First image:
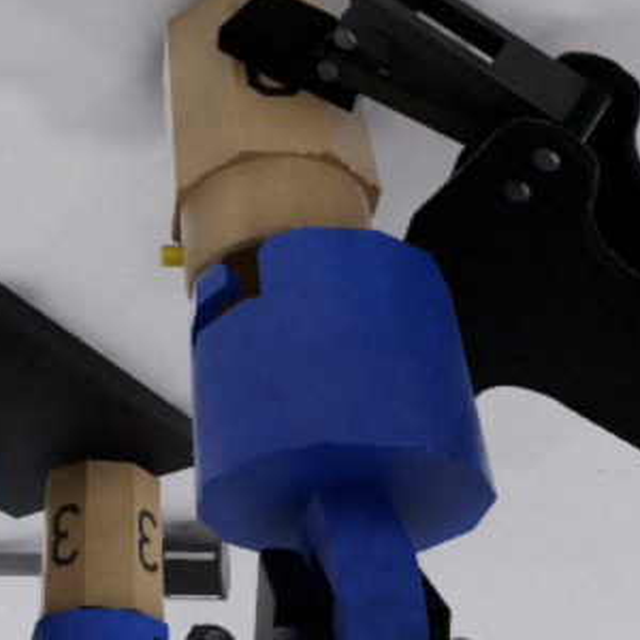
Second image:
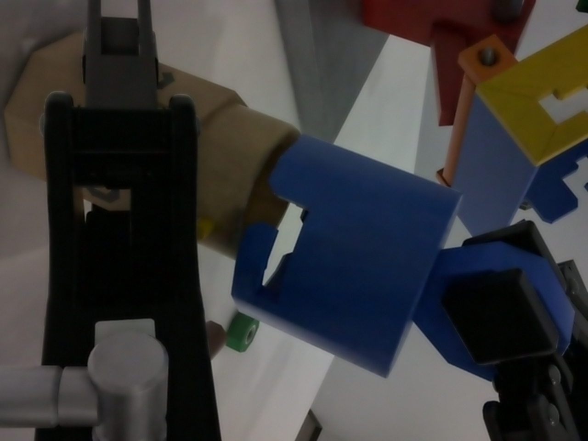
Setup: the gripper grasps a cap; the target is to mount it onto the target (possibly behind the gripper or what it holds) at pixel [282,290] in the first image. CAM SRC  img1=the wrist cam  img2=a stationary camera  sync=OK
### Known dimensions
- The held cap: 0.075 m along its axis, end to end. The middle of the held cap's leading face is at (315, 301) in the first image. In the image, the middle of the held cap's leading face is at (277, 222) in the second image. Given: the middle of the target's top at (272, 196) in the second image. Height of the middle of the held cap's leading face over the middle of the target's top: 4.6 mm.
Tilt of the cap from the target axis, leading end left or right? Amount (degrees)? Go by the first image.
1° right
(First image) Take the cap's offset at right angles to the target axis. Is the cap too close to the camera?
Yes.
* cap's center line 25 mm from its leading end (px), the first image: (331, 420)
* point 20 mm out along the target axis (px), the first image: (294, 380)
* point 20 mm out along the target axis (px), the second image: (341, 224)
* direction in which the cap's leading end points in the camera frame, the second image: [-0.90, -0.37, 0.24]
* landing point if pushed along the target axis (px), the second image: (261, 216)
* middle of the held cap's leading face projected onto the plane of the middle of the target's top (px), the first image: (312, 281)
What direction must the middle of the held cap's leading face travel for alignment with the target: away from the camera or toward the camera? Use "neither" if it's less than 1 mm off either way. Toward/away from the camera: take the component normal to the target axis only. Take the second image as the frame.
away
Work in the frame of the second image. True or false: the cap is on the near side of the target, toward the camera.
True
